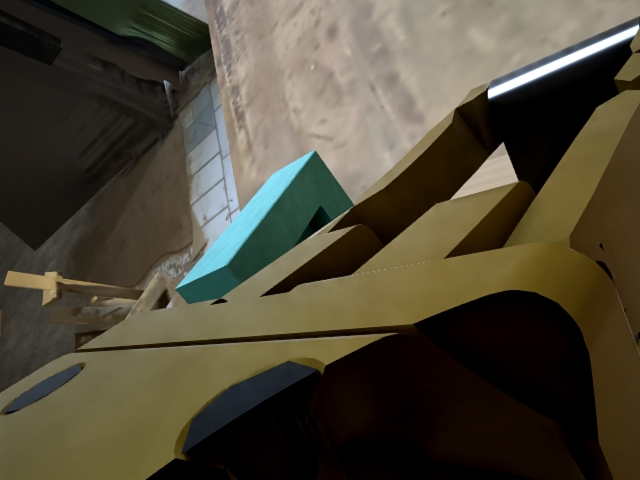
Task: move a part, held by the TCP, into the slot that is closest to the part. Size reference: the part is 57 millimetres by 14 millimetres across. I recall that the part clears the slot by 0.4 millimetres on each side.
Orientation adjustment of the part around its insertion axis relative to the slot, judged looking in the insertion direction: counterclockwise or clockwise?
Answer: counterclockwise
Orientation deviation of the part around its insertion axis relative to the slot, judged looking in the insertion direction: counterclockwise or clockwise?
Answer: clockwise
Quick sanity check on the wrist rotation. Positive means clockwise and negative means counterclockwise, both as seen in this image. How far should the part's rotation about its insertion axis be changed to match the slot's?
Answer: -13°
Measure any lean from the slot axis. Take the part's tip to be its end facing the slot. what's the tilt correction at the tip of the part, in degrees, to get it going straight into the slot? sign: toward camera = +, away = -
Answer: +10°
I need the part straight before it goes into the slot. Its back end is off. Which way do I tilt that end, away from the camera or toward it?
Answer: Away from the camera.
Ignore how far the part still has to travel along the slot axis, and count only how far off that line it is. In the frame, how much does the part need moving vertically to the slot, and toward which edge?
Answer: 1.2 mm, toward the top edge
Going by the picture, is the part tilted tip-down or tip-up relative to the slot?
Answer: tip-up
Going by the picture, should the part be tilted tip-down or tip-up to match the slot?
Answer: tip-down
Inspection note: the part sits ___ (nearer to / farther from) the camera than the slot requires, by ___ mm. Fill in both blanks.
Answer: Nearer to, 10.8 mm
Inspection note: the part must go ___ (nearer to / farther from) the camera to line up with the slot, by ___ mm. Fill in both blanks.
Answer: Farther from, 10.8 mm
